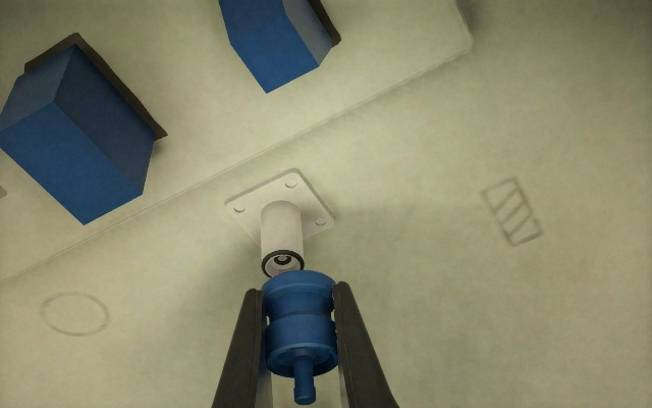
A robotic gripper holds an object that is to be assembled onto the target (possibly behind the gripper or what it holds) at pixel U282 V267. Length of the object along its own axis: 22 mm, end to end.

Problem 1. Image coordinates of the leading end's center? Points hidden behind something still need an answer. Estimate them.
(298, 289)
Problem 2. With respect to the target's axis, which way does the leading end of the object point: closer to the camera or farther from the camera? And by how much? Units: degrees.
closer, 11°
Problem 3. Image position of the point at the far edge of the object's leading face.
(299, 309)
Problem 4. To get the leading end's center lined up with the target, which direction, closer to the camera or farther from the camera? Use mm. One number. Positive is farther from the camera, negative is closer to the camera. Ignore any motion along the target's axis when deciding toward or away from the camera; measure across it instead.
0.4
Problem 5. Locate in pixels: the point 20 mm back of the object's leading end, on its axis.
(304, 389)
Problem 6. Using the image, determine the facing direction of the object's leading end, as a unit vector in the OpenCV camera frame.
[-0.08, -0.79, 0.61]
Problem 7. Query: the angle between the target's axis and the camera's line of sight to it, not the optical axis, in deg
46°
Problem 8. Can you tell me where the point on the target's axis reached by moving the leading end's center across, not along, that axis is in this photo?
(283, 291)
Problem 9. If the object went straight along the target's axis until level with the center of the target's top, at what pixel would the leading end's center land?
(297, 264)
